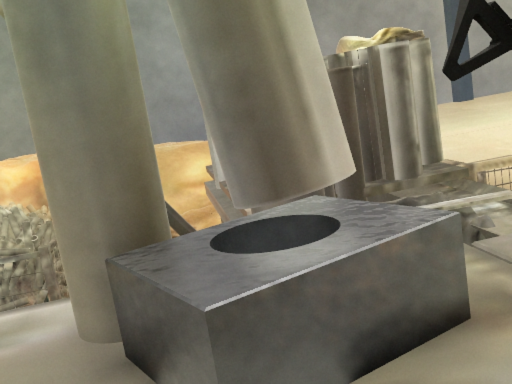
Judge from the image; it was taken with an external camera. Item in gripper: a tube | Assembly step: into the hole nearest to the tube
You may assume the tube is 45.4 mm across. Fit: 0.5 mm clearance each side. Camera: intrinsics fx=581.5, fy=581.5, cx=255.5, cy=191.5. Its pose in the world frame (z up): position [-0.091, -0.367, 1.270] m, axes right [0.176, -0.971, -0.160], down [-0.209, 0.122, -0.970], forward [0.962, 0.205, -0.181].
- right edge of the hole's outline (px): [340, 222]
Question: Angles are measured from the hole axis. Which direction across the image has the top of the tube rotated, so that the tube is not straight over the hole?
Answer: Left
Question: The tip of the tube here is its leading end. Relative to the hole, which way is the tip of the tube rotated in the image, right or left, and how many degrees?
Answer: Right, 8 degrees
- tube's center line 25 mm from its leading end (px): [273, 120]
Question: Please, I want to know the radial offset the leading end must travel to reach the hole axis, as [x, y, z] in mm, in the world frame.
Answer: [-8.3, 8.2, 0.0]
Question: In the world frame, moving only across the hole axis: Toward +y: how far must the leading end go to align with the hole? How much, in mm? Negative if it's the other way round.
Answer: 8
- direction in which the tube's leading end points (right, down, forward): [0.30, 0.95, 0.12]
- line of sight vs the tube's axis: 82 degrees
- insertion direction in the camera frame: [0.16, 0.97, 0.18]
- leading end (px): [294, 187]
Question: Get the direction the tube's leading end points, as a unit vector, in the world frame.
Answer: [-0.02, -0.15, -0.99]
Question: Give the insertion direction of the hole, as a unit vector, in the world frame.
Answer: [0.00, 0.00, -1.00]
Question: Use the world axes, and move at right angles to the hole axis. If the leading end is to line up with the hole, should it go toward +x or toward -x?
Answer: -x
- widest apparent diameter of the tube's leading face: 127 px
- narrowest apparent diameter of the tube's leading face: 17 px
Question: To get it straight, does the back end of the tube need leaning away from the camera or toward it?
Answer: Toward the camera
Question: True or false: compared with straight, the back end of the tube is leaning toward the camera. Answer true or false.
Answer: false
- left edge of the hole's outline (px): [209, 242]
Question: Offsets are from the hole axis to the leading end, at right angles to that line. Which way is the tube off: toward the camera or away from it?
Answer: Away from the camera, 7 mm.
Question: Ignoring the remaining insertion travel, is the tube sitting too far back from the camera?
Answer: Yes.
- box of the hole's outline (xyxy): [209, 214, 340, 253]
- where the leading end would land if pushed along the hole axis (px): [299, 223]
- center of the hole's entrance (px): [274, 232]
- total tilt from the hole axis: 9 degrees
